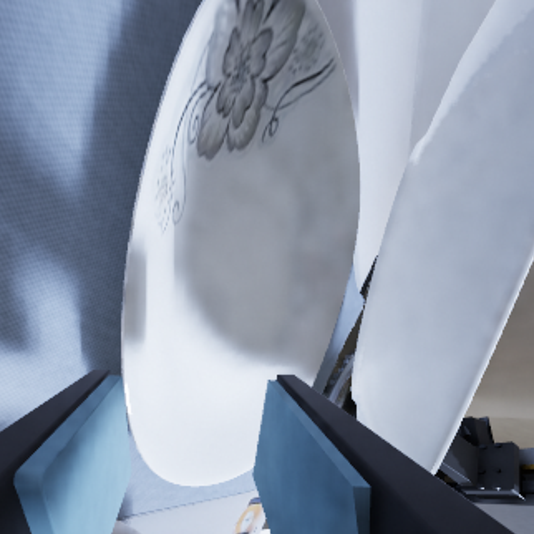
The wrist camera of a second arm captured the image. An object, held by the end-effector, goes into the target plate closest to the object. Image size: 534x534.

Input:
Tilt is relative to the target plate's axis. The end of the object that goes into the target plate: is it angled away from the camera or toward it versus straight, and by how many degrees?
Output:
Toward the camera, 4°
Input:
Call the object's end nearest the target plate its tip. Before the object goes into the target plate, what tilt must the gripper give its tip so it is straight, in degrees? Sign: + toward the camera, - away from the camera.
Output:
-4°
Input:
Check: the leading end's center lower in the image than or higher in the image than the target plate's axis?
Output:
higher
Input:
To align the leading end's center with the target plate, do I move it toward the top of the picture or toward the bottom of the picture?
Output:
down
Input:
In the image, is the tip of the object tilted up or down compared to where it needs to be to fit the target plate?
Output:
down
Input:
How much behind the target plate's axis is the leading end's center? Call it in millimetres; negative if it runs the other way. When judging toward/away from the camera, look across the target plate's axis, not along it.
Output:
26.8
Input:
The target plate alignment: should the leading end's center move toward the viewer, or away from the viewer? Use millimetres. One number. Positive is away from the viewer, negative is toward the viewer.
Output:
-26.8
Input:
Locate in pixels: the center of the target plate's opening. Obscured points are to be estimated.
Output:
(279, 320)
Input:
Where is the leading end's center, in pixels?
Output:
(385, 294)
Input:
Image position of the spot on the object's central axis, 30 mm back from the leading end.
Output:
(462, 293)
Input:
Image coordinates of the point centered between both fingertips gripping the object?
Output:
(394, 424)
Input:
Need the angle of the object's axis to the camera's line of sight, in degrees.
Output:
84°
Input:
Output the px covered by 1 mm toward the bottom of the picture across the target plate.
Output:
1.9
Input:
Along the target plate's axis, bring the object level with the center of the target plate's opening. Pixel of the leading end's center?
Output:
(305, 290)
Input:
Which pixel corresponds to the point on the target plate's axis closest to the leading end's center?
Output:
(361, 331)
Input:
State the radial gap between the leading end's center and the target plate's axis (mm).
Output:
32.1 mm
